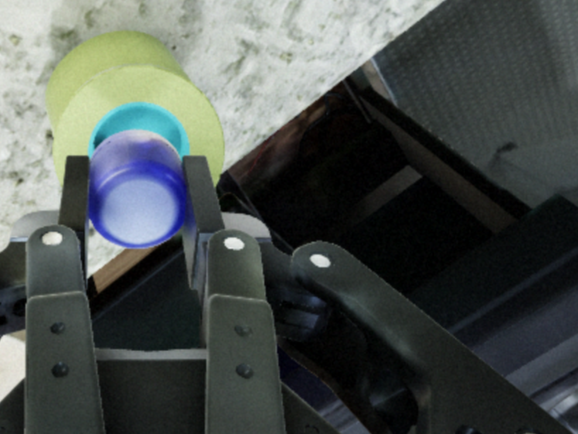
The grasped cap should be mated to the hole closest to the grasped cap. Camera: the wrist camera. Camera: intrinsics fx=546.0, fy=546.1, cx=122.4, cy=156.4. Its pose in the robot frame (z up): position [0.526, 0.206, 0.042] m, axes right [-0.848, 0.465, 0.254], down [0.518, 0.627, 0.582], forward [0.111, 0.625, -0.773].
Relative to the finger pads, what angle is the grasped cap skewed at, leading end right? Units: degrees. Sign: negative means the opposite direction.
-1.0
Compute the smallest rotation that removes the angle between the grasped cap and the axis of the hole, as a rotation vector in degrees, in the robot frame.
[12, -5, -3]
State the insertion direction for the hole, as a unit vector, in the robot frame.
[0.00, 0.47, -0.88]
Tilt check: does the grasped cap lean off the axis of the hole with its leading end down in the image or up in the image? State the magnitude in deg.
13.6° up
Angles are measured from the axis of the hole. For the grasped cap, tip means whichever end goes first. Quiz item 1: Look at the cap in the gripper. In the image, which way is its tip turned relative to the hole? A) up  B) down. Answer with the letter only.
A
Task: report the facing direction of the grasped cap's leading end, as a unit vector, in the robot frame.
[-0.11, 0.27, -0.96]
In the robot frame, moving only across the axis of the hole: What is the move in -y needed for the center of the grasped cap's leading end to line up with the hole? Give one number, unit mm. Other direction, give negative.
-0.8
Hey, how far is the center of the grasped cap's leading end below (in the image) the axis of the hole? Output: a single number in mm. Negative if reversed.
+0.3
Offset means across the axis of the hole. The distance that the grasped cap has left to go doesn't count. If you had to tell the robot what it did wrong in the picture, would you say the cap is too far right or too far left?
I'd say it's too far left.
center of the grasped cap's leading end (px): (134, 172)
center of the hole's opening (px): (138, 152)
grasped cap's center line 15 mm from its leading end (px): (137, 195)
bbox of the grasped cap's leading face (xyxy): [87, 129, 181, 212]
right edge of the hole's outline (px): (185, 152)
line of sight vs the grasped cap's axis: 28.0°
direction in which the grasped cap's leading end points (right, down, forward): [-0.03, -0.44, 0.90]
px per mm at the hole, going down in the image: 2.6
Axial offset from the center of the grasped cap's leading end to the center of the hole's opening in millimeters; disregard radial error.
Unclear when looking along the axis: probably 16 to 37 mm. A look from the side would help.
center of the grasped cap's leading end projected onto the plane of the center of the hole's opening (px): (132, 153)
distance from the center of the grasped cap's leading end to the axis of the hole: 2.3 mm
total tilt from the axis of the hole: 13.7°
